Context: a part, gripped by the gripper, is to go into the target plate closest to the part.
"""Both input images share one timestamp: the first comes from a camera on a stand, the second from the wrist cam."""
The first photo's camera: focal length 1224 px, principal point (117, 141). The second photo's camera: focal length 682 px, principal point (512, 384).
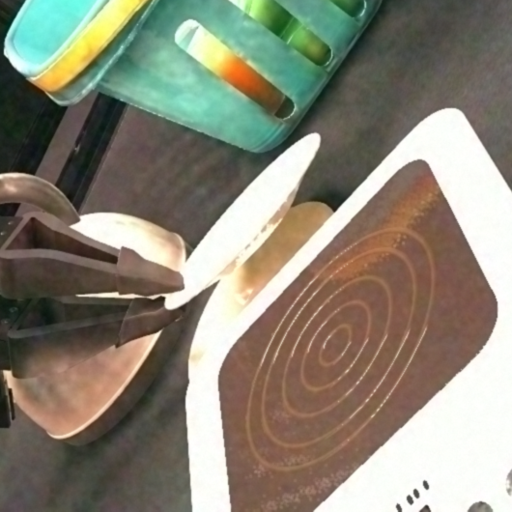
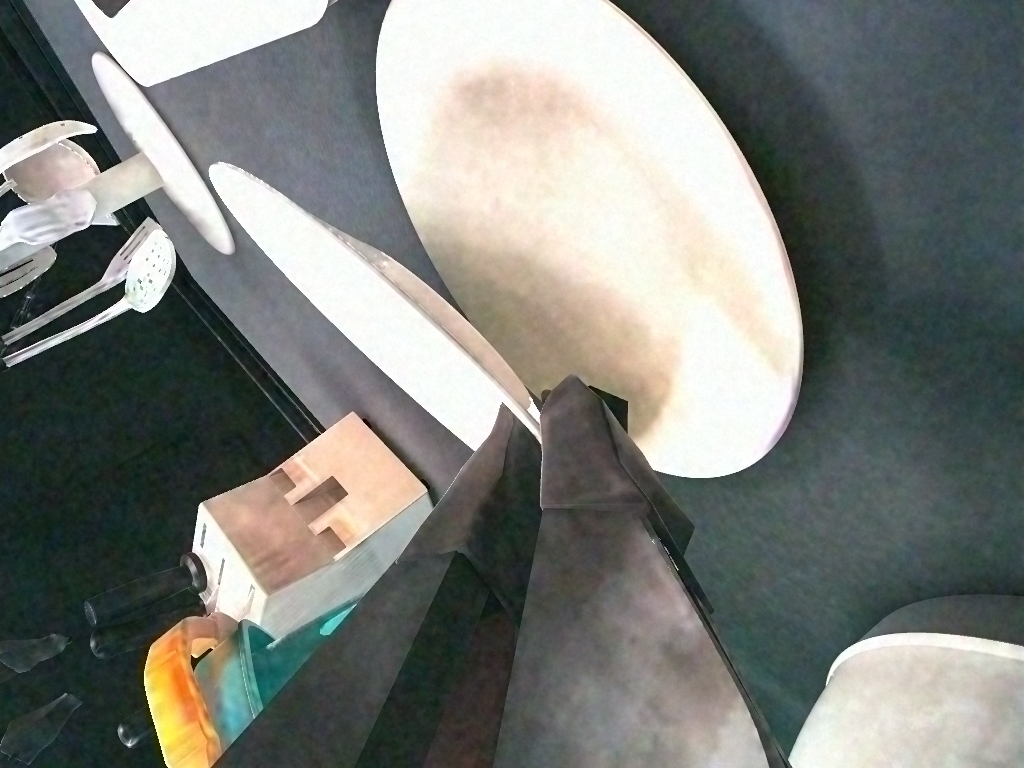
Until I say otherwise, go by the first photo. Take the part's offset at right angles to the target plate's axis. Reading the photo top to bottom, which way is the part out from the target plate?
Toward the top
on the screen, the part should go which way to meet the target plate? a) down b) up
a
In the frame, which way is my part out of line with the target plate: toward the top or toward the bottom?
top
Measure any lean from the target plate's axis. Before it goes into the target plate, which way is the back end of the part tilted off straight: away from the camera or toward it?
The back end is tilted 12° away from the camera.
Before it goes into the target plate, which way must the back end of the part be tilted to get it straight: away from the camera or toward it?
The back end must be tilted 12° toward the camera.
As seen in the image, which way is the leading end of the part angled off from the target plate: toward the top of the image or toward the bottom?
bottom
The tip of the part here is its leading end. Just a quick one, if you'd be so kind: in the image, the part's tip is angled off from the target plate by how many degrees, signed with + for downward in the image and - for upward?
+7°
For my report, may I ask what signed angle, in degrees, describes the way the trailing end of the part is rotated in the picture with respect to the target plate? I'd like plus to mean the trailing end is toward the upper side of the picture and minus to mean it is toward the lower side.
+7°
